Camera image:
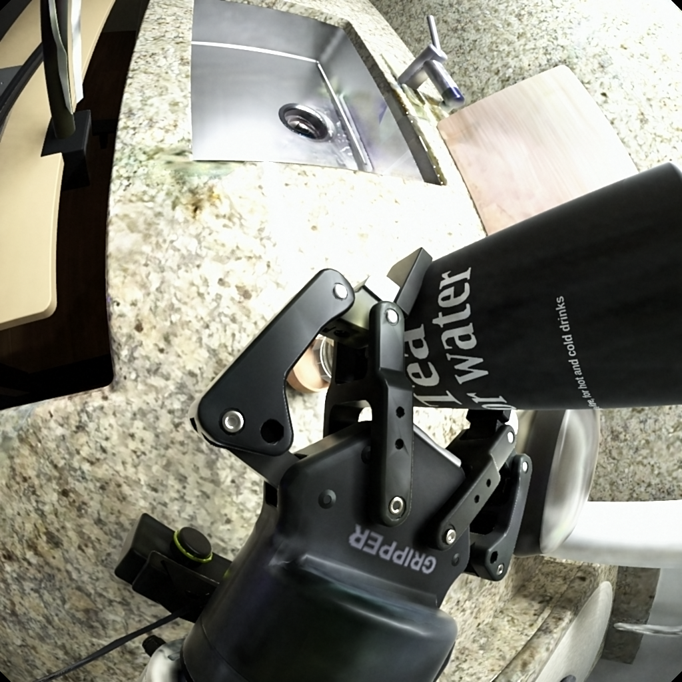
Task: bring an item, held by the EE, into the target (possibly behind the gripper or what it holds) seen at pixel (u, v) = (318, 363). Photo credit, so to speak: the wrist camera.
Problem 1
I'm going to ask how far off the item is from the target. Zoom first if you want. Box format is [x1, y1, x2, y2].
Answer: [250, 210, 490, 450]
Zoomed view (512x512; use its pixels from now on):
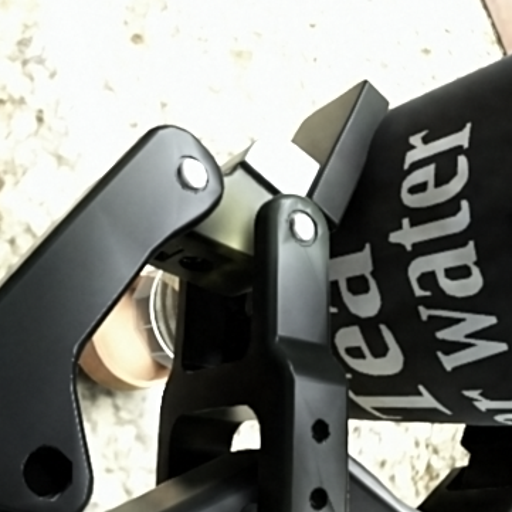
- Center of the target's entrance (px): (146, 327)
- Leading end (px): (184, 313)
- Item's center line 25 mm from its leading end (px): (219, 306)
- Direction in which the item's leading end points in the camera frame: [-0.47, 0.13, 0.87]
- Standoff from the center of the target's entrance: 29.6 mm
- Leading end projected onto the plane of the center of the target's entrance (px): (147, 326)
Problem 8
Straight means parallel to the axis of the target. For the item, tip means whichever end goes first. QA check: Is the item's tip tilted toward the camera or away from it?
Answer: The tip is tilted 3° away from the camera.
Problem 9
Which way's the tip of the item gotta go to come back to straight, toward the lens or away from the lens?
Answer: Toward
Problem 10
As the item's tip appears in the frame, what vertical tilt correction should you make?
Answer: Tip tilted down
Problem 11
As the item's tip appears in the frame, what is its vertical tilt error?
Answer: Tip tilted up
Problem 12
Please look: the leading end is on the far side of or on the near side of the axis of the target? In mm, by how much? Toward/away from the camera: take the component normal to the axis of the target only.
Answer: 0.7 mm to the far side
